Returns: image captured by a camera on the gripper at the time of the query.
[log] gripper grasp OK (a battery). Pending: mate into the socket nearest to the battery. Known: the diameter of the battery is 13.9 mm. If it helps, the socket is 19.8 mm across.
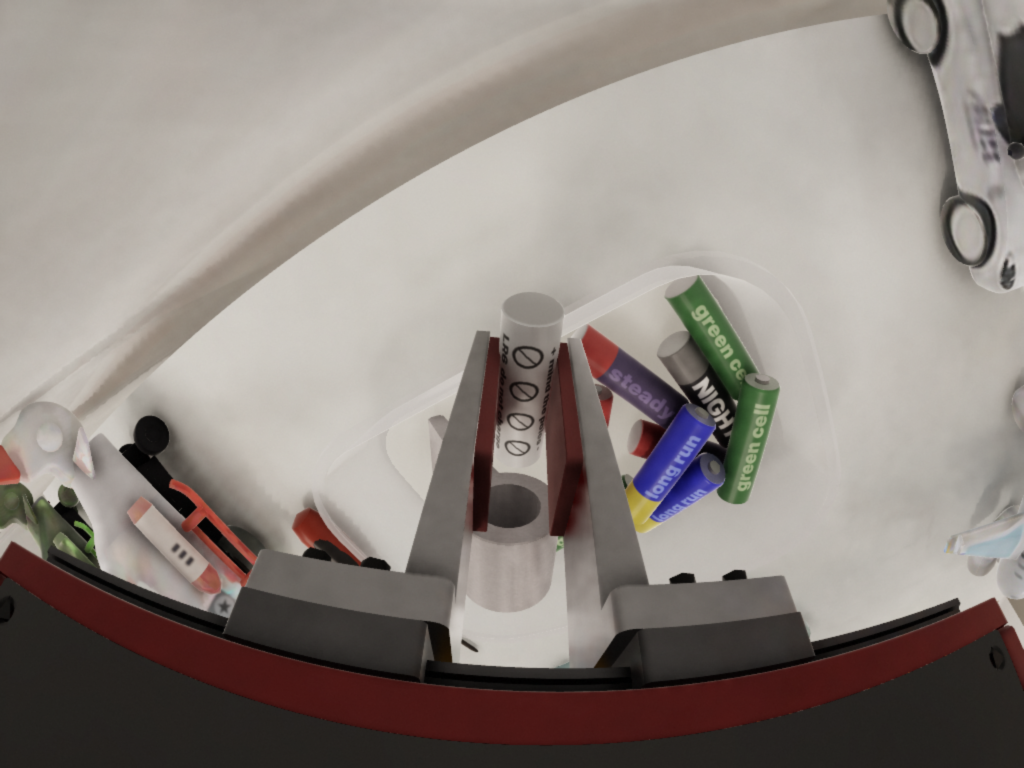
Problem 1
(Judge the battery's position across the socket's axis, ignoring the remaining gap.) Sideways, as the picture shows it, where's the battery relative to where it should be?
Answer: Too far right

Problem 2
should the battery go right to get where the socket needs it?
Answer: no

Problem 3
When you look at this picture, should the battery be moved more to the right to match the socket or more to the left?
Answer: left

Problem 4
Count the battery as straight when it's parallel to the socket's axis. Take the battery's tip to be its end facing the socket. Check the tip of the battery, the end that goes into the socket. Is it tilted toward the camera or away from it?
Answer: Away from it

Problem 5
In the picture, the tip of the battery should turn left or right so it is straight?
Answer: right

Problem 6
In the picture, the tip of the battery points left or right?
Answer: left

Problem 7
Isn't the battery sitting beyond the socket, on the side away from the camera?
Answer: Yes
